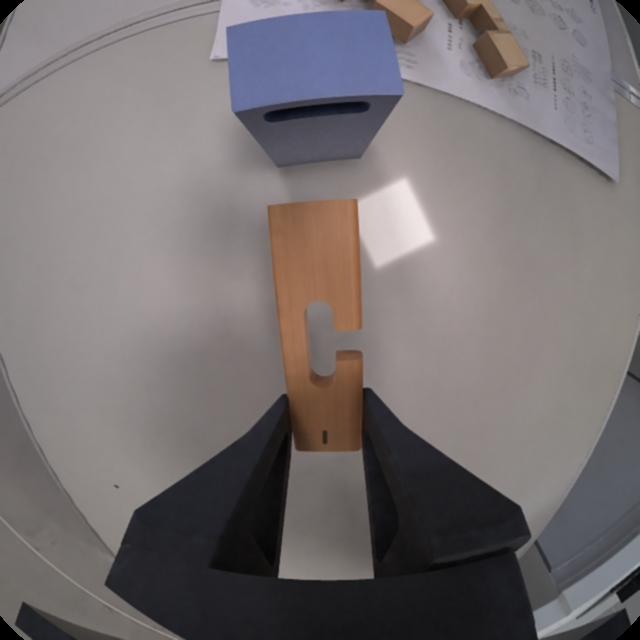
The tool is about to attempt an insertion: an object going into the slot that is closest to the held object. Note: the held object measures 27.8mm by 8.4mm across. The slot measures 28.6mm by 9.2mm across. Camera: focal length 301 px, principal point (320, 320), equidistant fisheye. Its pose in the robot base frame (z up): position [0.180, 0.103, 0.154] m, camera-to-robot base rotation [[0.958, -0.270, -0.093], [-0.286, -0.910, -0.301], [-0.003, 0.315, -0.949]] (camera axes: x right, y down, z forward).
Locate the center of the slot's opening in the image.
(316, 110)
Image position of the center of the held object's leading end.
(312, 202)
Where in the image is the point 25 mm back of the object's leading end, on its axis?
(317, 280)
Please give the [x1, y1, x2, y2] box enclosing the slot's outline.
[262, 101, 370, 122]
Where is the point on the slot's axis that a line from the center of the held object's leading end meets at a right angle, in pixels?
(328, 196)
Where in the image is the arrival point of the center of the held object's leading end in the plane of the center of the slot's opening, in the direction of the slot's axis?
(302, 128)
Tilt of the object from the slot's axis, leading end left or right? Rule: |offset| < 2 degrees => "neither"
right
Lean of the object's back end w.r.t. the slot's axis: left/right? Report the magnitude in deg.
3 degrees left
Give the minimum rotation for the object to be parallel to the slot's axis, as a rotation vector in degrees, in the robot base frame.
[0, 0, 3]
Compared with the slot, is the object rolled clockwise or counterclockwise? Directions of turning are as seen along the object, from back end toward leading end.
counterclockwise
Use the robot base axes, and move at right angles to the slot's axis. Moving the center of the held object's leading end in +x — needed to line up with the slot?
yes
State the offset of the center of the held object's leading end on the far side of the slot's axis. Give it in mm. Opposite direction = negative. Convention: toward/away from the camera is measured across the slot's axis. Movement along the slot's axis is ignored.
14.1
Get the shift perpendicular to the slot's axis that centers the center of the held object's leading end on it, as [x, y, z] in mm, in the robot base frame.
[4.6, -0.8, 14.1]
